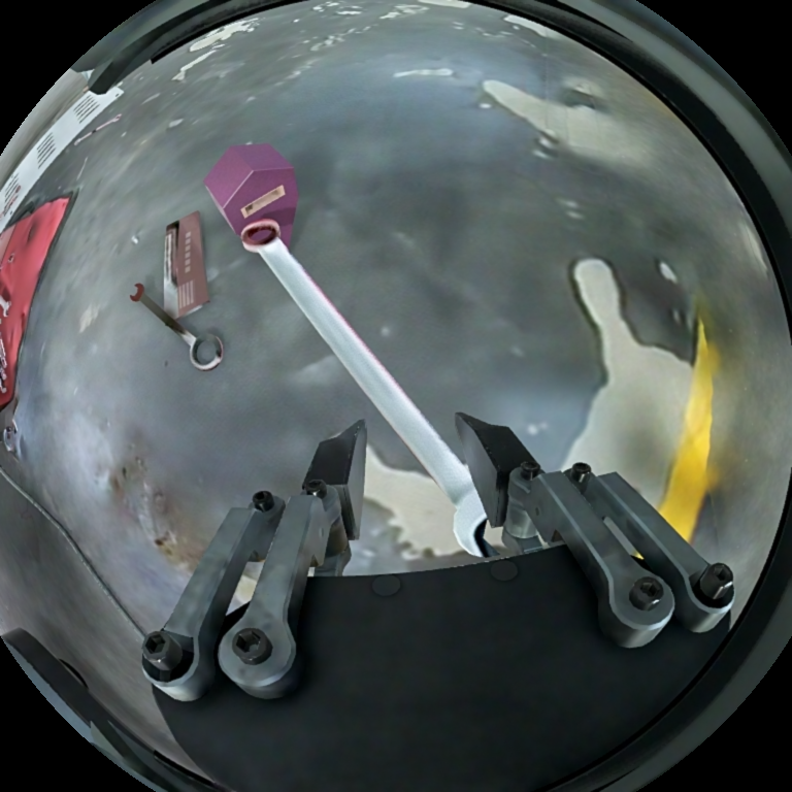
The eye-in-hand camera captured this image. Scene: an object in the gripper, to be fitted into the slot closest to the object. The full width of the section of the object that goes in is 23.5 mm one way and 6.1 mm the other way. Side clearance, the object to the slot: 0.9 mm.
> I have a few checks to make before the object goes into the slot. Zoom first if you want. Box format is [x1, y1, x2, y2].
[150, 140, 330, 320]
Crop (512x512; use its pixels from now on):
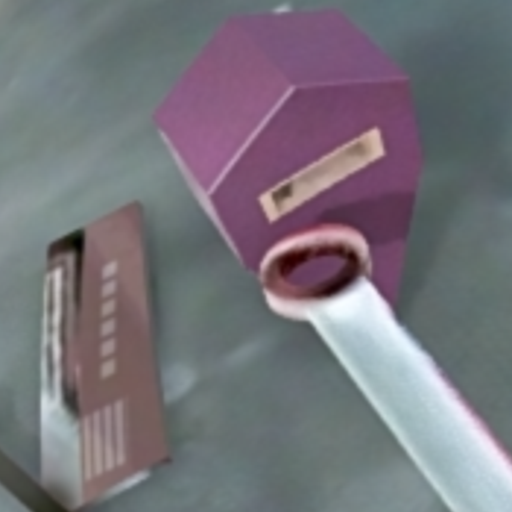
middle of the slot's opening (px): (323, 174)
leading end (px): (294, 243)
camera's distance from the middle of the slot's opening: 22.0 cm
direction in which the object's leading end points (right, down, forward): [-0.62, -0.77, 0.17]
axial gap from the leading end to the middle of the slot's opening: 12.0 mm
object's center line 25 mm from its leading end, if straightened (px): (348, 313)
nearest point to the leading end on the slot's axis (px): (347, 203)
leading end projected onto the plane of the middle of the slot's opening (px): (271, 213)

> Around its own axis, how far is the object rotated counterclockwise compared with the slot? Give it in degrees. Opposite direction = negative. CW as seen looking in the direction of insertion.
-7

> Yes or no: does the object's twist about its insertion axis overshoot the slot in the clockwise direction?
Yes

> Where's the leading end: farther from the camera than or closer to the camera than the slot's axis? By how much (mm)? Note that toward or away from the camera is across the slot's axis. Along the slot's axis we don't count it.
0.5 mm closer

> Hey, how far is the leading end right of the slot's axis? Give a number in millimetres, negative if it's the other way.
-14.2

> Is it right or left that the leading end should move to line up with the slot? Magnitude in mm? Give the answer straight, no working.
14.2 mm right

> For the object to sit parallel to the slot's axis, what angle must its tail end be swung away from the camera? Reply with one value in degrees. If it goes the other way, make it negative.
+9
